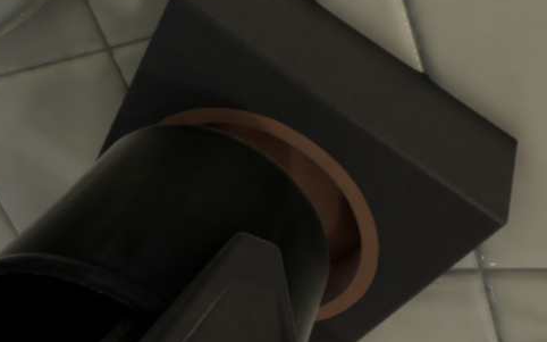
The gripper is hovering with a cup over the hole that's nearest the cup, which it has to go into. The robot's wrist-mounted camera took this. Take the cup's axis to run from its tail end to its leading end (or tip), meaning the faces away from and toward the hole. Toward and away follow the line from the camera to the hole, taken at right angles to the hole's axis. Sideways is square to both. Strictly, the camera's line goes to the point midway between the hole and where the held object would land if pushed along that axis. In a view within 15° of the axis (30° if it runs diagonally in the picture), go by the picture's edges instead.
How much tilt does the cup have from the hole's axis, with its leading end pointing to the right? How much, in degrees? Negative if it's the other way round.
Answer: -1
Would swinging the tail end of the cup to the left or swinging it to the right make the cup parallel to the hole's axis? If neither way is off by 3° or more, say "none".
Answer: none
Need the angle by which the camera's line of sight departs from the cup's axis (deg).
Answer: 47°
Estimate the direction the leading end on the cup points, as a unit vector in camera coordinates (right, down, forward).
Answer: [0.39, -0.51, 0.76]
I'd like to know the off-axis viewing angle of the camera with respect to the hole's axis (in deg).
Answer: 46°
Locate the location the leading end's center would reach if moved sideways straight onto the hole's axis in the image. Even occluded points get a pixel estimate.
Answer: (223, 258)
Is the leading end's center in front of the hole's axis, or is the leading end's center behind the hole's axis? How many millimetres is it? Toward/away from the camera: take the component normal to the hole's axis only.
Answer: In front, 10 mm
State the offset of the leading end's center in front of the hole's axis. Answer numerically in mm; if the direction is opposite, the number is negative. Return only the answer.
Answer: +10
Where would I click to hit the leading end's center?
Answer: (211, 223)
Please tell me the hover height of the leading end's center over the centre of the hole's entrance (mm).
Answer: 16 mm
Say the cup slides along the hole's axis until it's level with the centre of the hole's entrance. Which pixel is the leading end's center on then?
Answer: (234, 191)
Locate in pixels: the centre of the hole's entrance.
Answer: (244, 224)
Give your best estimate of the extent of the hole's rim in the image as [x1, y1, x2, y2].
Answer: [142, 122, 361, 312]
